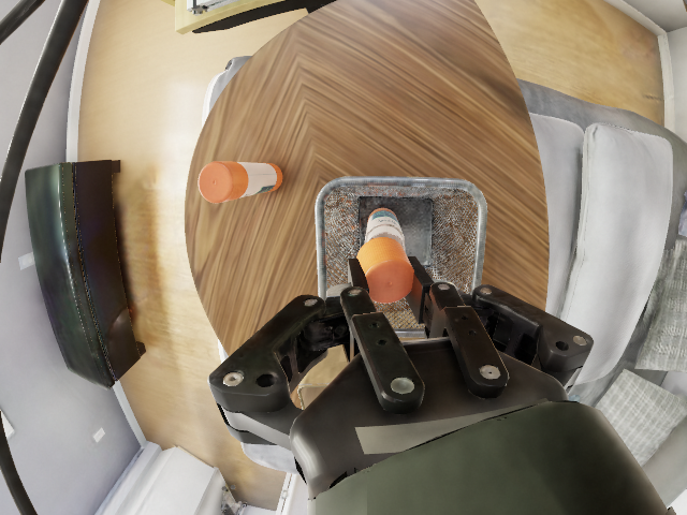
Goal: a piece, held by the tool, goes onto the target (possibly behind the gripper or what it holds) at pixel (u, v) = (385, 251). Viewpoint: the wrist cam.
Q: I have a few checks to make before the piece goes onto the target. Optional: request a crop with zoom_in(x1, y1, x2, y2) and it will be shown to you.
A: zoom_in(340, 200, 450, 310)
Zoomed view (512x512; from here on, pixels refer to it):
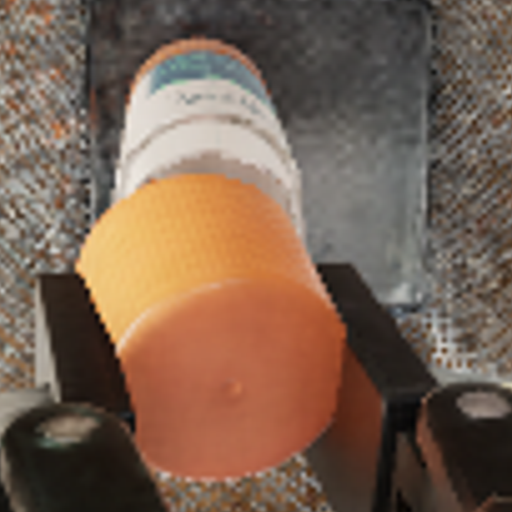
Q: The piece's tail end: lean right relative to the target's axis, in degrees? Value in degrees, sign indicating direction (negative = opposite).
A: 9
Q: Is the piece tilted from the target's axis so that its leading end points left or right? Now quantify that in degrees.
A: left, 9°
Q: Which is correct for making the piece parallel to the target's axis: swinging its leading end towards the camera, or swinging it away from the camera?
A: away
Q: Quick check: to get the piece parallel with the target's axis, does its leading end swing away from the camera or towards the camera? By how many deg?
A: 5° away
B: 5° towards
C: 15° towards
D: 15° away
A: D
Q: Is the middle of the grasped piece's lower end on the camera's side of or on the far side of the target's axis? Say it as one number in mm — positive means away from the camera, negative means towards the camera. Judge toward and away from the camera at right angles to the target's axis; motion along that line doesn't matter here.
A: 1.2
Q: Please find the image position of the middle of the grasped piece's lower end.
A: (189, 274)
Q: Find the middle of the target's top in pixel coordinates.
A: (211, 240)
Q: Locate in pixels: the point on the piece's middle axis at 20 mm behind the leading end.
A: (222, 366)
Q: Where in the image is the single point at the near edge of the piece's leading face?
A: (186, 173)
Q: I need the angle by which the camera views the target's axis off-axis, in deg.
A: 15°
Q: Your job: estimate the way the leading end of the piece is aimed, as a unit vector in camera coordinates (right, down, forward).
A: [-0.08, -0.50, 0.86]
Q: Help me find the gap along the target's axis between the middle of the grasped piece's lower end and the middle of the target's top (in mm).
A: 10.6 mm
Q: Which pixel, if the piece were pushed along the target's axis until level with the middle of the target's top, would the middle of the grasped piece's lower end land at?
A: (188, 251)
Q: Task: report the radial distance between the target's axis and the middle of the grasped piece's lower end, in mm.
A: 3.3 mm
